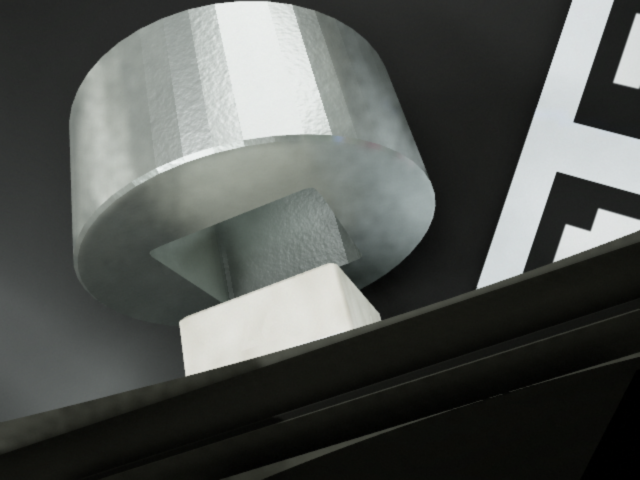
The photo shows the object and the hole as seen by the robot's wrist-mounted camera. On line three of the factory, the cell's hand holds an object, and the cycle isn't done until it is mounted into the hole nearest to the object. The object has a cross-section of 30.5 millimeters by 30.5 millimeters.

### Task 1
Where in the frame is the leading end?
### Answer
[287, 314]
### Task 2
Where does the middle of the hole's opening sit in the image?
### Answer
[265, 255]
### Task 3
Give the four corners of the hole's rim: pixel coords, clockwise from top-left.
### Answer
[145, 252], [314, 185], [364, 257], [228, 307]
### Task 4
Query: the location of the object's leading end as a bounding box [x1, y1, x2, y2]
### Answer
[176, 258, 379, 356]
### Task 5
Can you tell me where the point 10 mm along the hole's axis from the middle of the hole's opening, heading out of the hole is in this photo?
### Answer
[274, 300]
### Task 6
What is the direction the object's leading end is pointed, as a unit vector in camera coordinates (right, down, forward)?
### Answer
[-0.22, -0.85, 0.48]
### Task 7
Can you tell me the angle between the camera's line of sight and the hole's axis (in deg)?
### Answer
61.8°
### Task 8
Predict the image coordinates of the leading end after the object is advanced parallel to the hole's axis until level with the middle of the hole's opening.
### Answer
[274, 258]
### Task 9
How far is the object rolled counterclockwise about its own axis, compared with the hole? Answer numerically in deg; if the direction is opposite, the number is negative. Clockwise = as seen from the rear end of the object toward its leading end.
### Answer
+0.9
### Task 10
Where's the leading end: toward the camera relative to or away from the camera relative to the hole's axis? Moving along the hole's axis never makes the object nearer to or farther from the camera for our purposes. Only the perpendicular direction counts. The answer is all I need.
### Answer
Away
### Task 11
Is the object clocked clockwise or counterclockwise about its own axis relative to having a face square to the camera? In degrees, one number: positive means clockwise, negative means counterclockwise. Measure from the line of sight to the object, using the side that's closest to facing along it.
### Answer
-18.2
